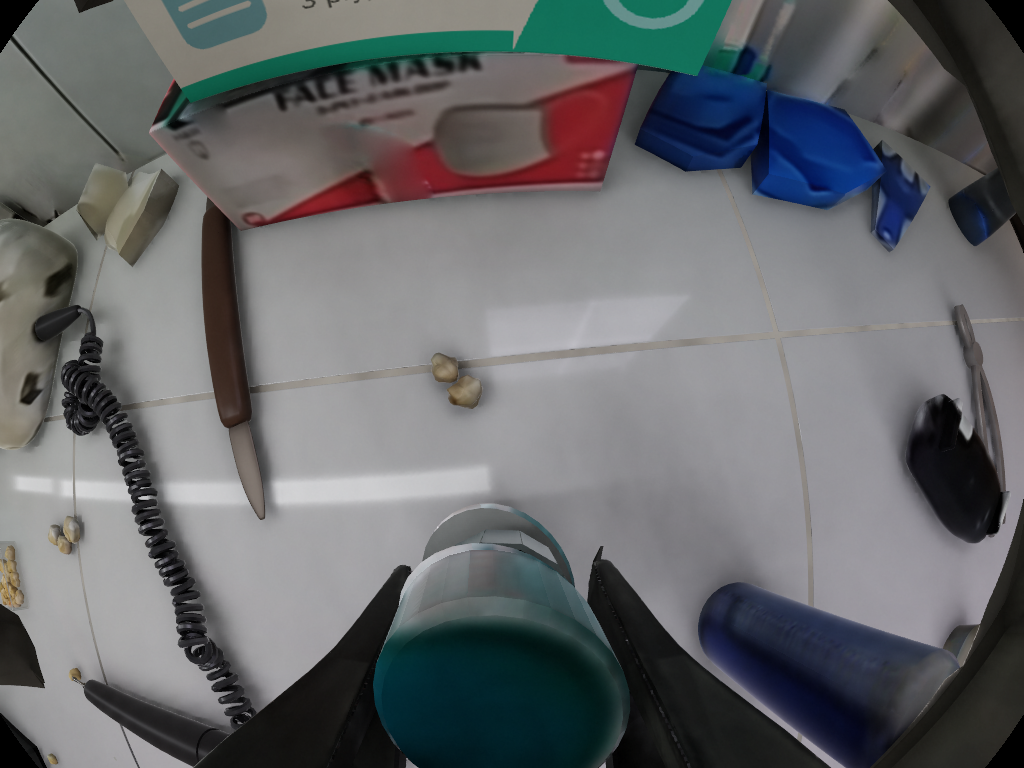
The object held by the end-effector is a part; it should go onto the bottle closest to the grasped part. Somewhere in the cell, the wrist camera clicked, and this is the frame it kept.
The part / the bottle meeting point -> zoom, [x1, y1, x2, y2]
[260, 398, 630, 768]
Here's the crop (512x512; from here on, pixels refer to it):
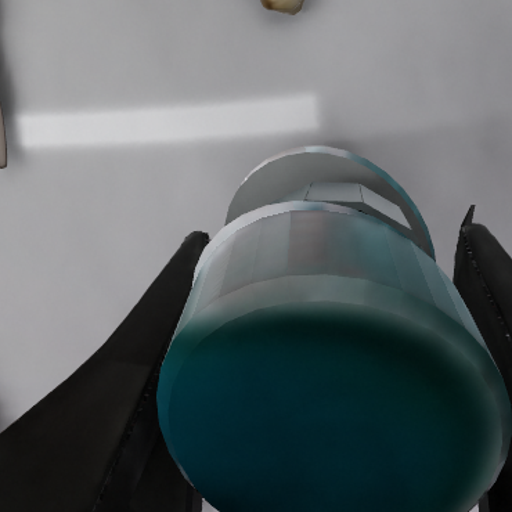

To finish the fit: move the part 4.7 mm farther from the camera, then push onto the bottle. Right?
Not yet. That move goes the wrong way. Tilt the part's rear end 10° closer to the camera, pivoting on its leading end. Shift the part 4.7 mm closer to the camera. Then guide it straight on.

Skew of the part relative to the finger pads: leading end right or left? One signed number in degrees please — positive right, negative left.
2

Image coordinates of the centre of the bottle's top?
(330, 302)

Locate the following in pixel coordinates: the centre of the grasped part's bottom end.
(327, 343)

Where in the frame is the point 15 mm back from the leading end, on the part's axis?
(321, 409)

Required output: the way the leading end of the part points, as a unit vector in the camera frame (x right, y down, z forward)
[0.01, 0.05, 1.00]

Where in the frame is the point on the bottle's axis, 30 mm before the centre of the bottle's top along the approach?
(323, 402)

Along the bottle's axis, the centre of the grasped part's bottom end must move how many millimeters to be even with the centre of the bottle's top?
4.2 mm

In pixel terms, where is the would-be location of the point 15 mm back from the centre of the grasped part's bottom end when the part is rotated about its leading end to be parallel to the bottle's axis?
(323, 392)

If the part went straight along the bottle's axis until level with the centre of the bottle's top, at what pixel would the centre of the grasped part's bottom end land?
(328, 332)
